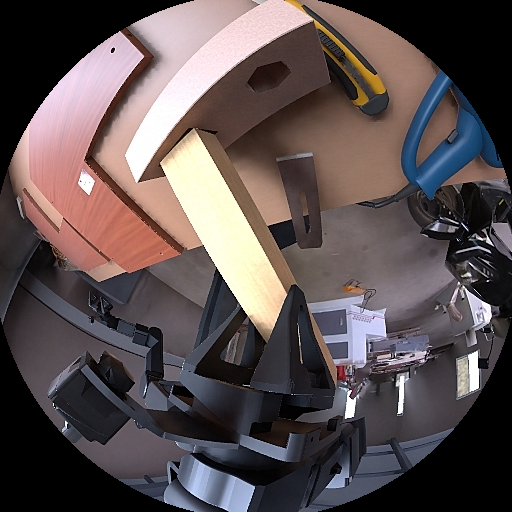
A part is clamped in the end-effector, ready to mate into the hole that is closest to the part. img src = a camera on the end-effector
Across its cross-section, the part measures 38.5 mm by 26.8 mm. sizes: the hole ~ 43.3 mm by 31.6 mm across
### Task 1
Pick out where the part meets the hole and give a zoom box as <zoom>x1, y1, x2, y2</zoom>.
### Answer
<zoom>110, 70, 340, 300</zoom>
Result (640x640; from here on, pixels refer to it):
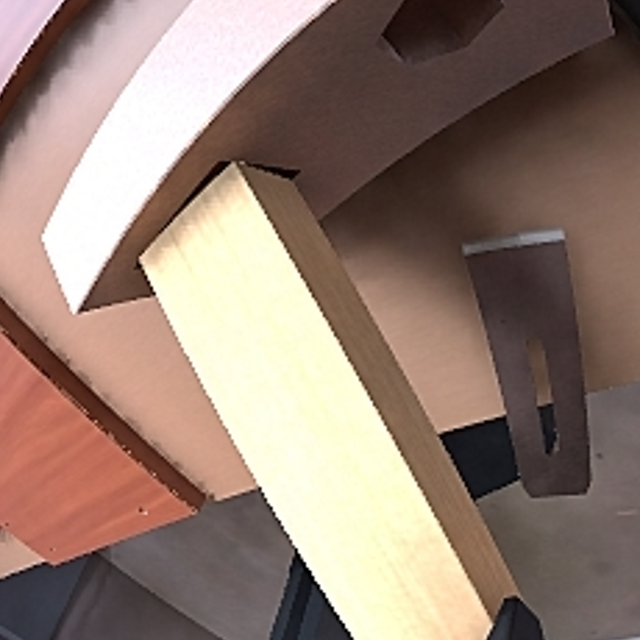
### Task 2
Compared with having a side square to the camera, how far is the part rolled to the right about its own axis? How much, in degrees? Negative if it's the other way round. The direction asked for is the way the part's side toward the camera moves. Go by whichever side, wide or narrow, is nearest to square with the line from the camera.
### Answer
-30
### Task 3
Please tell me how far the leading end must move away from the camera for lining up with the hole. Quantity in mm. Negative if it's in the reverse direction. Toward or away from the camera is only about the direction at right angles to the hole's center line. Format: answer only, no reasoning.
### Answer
2
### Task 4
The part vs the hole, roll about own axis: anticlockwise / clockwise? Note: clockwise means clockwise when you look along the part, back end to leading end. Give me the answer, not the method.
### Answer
clockwise
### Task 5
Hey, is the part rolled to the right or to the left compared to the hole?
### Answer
right
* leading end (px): (214, 215)
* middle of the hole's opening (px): (214, 217)
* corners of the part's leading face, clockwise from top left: (233, 159), (292, 179), (201, 259), (137, 258)
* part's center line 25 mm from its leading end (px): (253, 286)
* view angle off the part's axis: 61°
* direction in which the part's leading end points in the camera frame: [-0.48, -0.85, -0.20]
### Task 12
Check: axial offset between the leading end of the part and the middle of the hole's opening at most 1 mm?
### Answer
yes
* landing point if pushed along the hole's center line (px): (213, 213)
